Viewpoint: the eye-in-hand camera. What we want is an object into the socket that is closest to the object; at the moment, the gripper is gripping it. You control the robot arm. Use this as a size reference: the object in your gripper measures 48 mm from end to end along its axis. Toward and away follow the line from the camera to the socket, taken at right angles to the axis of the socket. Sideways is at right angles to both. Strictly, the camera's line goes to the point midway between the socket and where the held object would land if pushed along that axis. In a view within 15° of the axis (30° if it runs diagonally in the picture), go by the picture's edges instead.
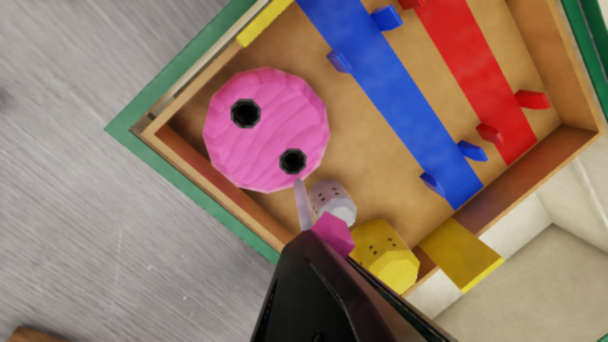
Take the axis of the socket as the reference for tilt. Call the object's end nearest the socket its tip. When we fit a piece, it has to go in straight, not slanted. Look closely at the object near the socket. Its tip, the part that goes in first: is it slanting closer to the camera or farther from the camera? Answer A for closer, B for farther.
A
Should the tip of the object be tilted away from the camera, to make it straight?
Yes
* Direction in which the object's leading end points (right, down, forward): [-0.11, -0.44, 0.89]
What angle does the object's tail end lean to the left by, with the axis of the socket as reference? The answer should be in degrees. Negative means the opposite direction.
+7
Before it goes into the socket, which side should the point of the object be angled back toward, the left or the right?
It should be angled back toward the left.
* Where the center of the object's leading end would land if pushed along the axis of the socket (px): (297, 179)
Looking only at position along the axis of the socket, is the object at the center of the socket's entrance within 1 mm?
Yes
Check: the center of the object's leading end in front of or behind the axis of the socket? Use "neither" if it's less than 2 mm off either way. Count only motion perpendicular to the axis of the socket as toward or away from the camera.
Behind
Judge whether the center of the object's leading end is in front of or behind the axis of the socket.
Behind
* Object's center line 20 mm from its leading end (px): (303, 208)
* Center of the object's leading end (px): (297, 179)
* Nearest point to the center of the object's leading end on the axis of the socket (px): (293, 162)
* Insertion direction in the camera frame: [-0.20, -0.35, 0.91]
